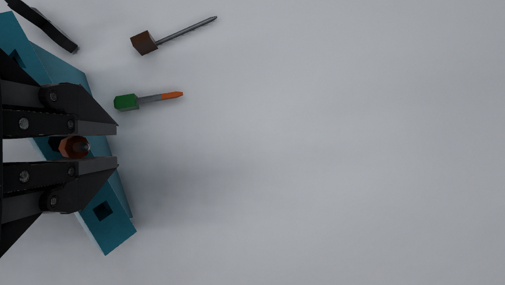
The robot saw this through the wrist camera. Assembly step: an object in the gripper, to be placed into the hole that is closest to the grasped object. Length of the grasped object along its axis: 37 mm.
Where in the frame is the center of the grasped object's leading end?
(70, 147)

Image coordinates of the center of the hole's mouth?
(61, 141)

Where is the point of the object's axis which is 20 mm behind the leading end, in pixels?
(78, 147)

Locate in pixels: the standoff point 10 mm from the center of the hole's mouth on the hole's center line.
(64, 140)

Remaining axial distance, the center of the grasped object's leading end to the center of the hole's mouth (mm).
Can't tell exactly when looking along the axis: about 2 to 23 mm. A side view would settle it.

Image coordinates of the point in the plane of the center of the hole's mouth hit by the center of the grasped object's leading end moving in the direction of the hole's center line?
(65, 147)

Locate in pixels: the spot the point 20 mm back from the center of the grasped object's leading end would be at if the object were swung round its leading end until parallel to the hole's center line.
(78, 147)

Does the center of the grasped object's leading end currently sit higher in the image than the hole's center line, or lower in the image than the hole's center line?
lower

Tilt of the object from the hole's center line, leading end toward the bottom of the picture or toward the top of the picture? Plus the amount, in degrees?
0°

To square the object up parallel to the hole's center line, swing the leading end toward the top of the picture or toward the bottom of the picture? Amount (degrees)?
0°

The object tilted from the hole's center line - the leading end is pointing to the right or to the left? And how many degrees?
0°

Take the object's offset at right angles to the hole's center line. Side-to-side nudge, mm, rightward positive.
-2.1 mm

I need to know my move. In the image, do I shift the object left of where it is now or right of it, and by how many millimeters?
Left of it, 2.1 mm
